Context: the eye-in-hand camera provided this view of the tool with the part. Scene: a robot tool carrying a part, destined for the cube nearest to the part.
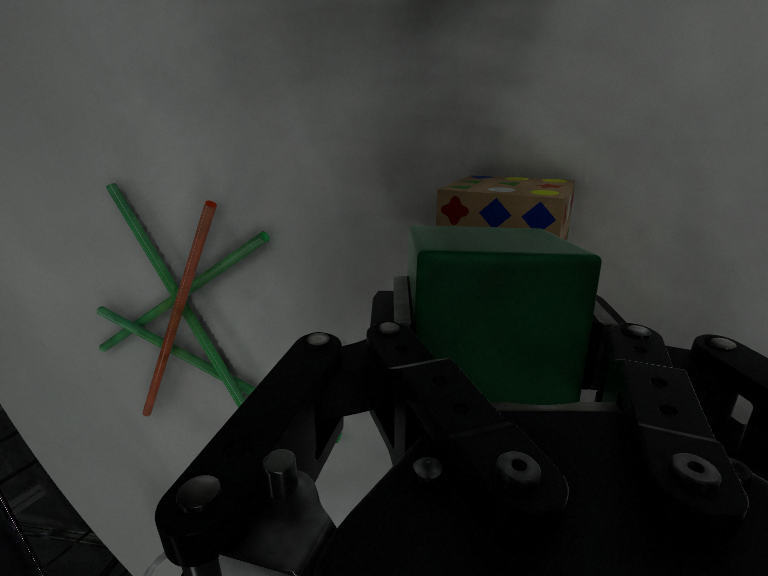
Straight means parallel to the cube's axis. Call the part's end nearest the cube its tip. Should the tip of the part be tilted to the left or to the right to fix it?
The tip should be tilted to the right.

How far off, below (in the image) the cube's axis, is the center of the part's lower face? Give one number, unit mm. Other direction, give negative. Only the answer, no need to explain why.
5.5

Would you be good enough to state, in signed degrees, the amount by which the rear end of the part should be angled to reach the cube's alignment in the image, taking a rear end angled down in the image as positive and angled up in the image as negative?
+5.3°

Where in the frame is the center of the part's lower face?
[471, 290]

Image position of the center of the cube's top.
[492, 254]

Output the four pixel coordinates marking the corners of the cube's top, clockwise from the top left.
[436, 189], [566, 197], [549, 320], [432, 301]

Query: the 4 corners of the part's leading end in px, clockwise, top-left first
[409, 224], [543, 228], [528, 352], [404, 348]

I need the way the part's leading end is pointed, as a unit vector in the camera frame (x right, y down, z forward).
[0.00, -0.28, 0.96]

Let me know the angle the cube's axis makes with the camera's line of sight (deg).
20.0

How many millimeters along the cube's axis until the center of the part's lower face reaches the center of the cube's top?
32.6 mm

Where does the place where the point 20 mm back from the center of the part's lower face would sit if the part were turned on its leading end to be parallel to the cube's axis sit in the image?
[456, 310]

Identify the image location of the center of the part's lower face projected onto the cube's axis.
[473, 277]

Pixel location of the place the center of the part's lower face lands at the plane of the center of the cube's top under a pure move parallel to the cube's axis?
[490, 266]
